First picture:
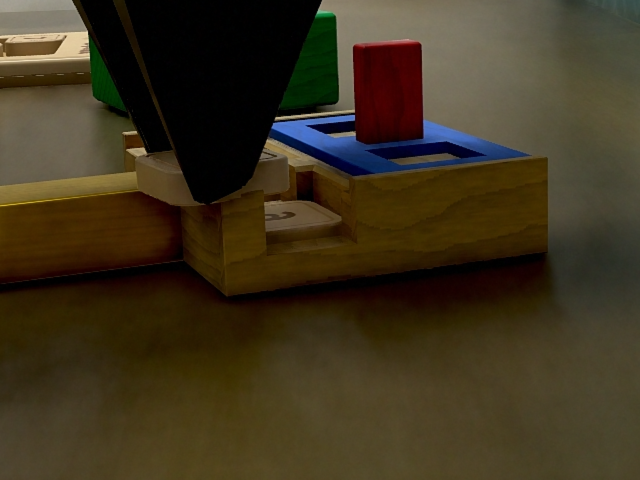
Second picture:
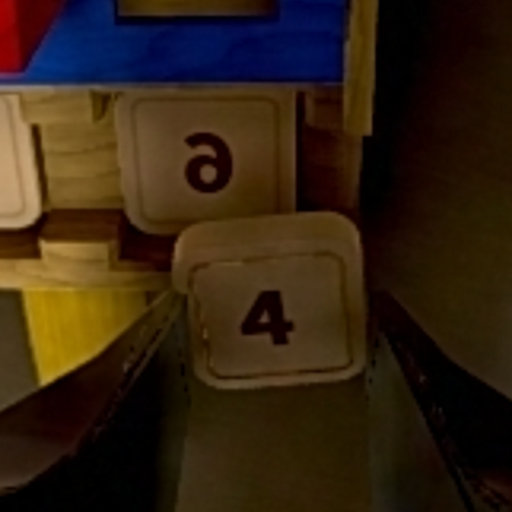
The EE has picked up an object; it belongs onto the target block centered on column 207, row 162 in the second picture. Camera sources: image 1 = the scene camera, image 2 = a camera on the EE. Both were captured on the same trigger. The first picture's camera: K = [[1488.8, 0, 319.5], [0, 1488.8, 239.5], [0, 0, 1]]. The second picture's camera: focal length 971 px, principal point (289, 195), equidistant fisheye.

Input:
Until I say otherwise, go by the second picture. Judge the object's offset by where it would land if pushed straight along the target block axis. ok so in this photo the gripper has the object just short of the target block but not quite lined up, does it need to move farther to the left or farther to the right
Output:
farther to the left
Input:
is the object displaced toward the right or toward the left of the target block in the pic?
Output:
toward the right
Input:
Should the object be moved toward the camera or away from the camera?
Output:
toward the camera
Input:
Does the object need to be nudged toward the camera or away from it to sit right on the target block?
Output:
Toward it
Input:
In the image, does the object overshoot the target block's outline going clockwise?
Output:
No.
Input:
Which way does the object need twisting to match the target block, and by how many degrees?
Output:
Clockwise, 7°
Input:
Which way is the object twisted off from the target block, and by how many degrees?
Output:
Counterclockwise, 7°
